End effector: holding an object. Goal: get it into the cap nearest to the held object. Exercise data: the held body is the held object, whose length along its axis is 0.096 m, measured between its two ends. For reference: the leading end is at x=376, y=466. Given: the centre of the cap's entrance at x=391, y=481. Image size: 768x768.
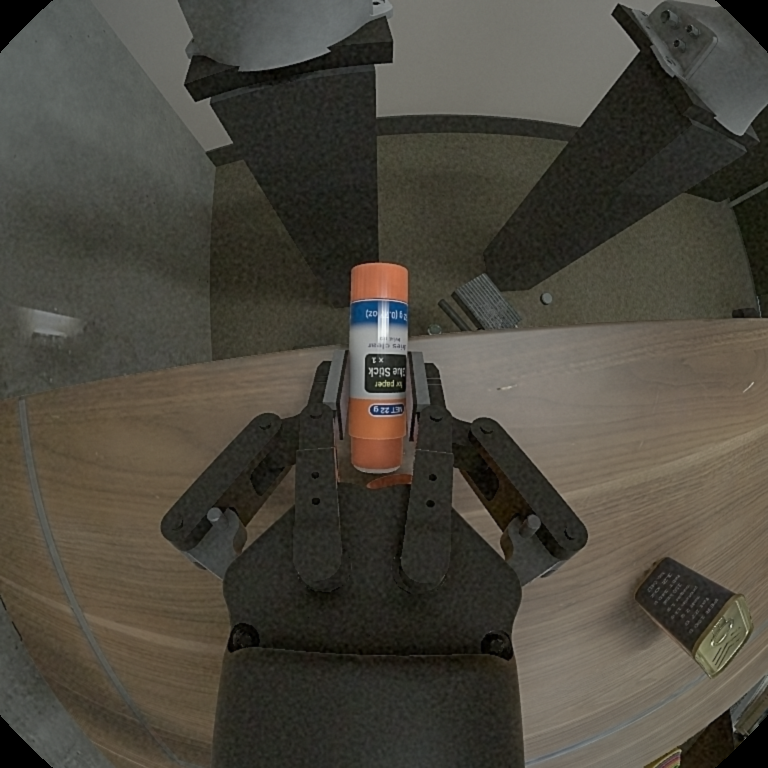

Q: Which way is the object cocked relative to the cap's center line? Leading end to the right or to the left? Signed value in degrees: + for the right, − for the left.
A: -11
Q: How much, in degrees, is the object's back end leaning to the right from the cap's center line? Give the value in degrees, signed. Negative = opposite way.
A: 11
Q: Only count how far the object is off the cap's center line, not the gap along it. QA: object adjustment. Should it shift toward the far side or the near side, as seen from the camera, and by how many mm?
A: Far side, 16.7 mm
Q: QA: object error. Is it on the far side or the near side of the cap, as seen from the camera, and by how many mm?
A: Near side, 16.7 mm
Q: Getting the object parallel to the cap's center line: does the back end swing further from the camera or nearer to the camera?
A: further
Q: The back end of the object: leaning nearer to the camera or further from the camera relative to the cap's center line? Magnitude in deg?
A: nearer, 4 degrees
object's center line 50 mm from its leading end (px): x=378, y=364
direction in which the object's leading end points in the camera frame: [-0.01, 1.00, 0.05]
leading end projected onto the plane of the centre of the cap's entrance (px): x=382, y=492
